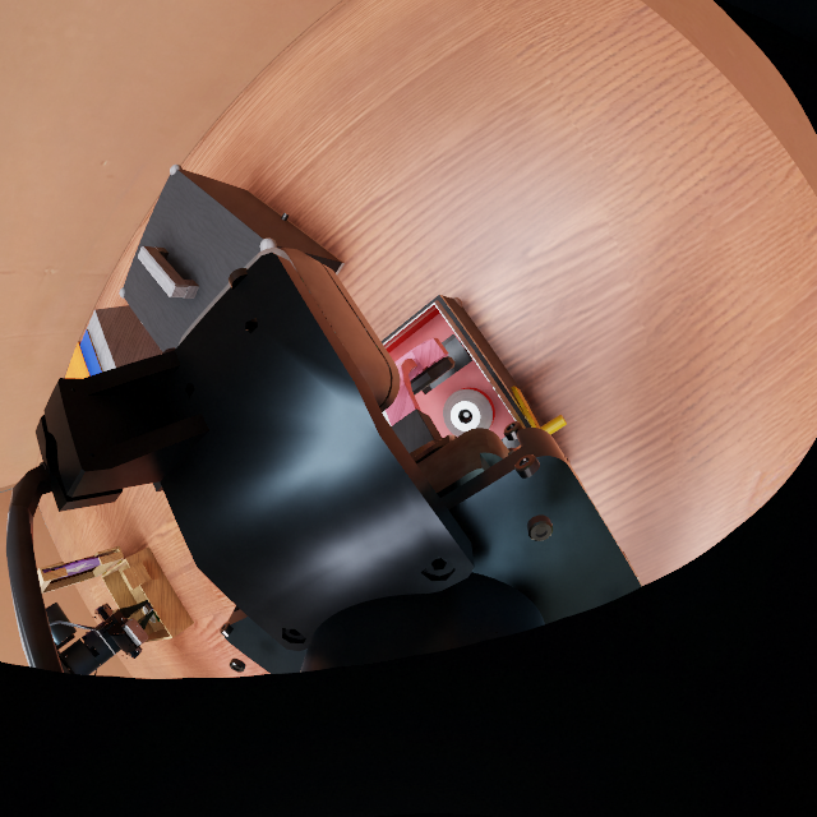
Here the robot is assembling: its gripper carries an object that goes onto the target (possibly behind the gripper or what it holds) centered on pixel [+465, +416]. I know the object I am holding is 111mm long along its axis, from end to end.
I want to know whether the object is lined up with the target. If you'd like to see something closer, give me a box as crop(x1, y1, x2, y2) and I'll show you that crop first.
crop(340, 280, 570, 510)
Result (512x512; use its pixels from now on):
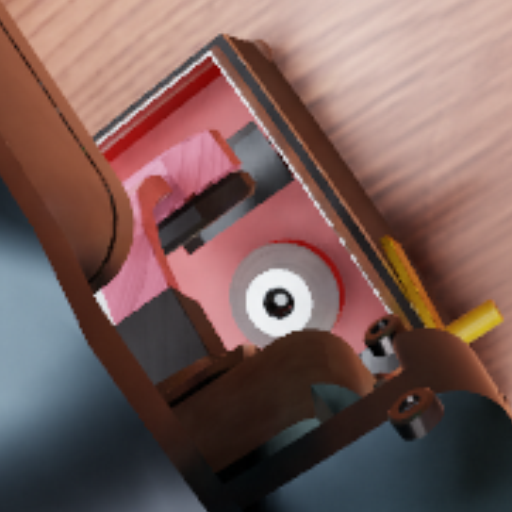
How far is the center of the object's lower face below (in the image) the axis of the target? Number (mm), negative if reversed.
-0.2
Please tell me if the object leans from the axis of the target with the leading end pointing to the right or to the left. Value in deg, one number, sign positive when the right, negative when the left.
-9
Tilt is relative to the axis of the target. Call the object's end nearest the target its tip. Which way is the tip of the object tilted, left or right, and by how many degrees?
Left, 9 degrees
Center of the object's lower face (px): [267, 312]
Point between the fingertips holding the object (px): [217, 408]
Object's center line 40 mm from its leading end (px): [252, 341]
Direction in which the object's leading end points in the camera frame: [0.22, -0.16, 0.96]
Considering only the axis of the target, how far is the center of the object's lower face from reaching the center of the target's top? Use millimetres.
Hard to tell from this far: about 6 to 37 mm. A closer look would settle it.
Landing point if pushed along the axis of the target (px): [279, 302]
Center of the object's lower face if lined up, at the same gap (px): [266, 313]
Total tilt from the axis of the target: 9 degrees
